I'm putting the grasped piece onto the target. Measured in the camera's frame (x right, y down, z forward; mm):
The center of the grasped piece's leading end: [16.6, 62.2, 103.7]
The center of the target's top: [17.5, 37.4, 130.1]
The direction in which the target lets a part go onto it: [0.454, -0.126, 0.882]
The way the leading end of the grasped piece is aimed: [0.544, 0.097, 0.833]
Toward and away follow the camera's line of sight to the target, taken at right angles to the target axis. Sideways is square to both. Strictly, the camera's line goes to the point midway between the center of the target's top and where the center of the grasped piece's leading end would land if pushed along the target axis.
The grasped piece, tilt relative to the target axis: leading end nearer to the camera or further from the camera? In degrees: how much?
8° further

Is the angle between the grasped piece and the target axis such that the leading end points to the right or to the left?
right

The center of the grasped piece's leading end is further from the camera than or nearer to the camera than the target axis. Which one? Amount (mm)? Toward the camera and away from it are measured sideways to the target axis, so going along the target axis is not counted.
12.6 mm further

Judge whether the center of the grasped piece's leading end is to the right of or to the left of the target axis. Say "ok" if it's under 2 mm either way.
right
